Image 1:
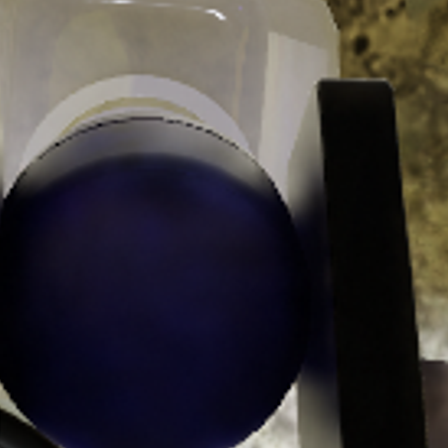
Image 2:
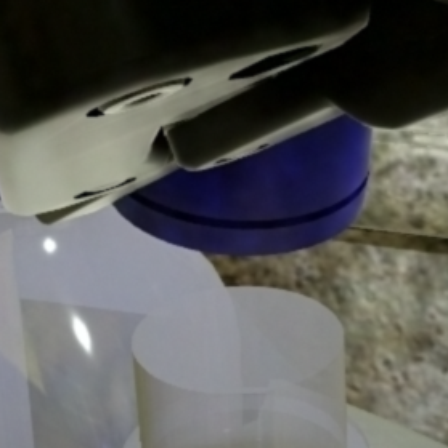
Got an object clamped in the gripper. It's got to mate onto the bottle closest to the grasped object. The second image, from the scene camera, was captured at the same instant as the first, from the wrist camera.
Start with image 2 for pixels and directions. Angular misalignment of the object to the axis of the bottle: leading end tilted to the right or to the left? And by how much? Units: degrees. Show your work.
Leading end at (234, 184)
10 mm back along its center line: (240, 109)
If it were straight, that would be at (231, 105)
The difference has a component of 8.7 px to the right
At about 8.72 px/mm, that's 8.7 / 8.72 = 1.0 mm
Its tail end leans asin(1.0 / 10) = 6° that way, so its leading end points to the left
=> left, 6°
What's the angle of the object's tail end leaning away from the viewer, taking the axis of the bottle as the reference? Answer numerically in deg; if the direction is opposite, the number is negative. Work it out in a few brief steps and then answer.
If it were straight, the object would be seen about 65° from end-on
It's seen about 59° from end-on
Its tail end leans 65 - 59 = 6° toward the viewer, so its leading end points away from the viewer
=> -6
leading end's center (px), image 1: (142, 256)
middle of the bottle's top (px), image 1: (138, 217)
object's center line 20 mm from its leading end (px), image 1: (148, 336)
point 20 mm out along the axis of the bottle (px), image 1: (139, 252)
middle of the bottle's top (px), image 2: (237, 336)
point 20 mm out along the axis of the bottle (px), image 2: (231, 188)
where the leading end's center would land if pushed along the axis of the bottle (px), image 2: (240, 336)
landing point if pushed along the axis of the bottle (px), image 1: (140, 219)
